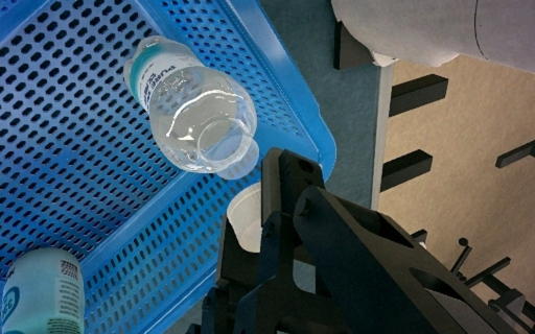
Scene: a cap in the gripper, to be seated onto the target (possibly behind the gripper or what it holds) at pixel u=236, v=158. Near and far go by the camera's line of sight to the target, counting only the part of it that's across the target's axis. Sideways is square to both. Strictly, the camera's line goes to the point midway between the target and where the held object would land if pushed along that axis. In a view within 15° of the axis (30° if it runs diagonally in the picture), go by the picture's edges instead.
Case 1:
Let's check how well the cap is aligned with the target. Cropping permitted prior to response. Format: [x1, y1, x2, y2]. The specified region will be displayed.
[170, 70, 360, 260]
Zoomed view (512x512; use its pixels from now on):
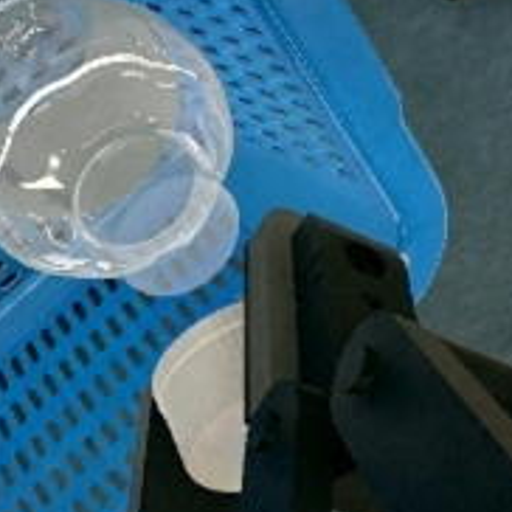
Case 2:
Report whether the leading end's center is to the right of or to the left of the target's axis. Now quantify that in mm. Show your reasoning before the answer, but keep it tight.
Leading end at (248, 357), target at (178, 237)
Gap along the axis ≈ 38.6 mm
Pushed straight on, it lands at (153, 242)
Its miss has a component of 22.6 px to the left
Scale that way ≈ 5.5 px/mm
Offset = 22.6 / 5.5 = 4.1 mm
Answer: 4.1 mm left
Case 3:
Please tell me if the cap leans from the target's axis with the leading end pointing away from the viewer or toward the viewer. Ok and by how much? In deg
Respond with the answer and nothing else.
13° toward
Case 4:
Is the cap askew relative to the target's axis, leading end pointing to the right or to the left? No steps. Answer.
Right
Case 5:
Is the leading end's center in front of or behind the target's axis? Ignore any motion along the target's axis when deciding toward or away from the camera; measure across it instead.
In front
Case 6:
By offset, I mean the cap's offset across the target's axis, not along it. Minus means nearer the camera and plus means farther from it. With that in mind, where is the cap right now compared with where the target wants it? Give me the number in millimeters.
-2.9 mm
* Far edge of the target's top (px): (212, 278)
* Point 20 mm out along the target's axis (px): (225, 291)
